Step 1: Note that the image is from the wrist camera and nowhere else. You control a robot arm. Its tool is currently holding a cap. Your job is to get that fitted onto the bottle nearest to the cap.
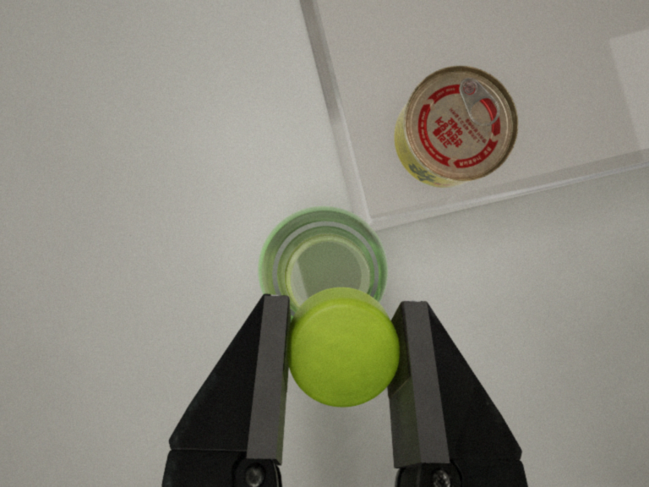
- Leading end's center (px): (340, 338)
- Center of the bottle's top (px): (329, 280)
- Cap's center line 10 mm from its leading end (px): (343, 352)
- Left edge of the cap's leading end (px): (288, 338)
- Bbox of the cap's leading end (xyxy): [288, 287, 392, 387]

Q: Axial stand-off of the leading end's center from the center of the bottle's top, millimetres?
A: Hard to tell from nearly end-on: probably 13 to 26 mm. A side view would help.
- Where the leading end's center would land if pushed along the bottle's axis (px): (336, 327)
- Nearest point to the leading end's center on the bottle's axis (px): (332, 284)

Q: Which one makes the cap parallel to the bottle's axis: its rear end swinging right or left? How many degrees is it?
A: Right, 0.4 degrees

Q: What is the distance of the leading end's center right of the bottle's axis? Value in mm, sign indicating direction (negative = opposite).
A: 2

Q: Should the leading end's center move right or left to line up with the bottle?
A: Left

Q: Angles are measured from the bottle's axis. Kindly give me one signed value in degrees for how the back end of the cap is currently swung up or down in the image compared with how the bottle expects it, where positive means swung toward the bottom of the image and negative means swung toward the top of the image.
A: +7.7°

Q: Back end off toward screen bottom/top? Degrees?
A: Toward screen bottom, 7.7°

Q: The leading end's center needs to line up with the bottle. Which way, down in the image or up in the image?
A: Up

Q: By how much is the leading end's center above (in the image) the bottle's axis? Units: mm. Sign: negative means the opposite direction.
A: -15
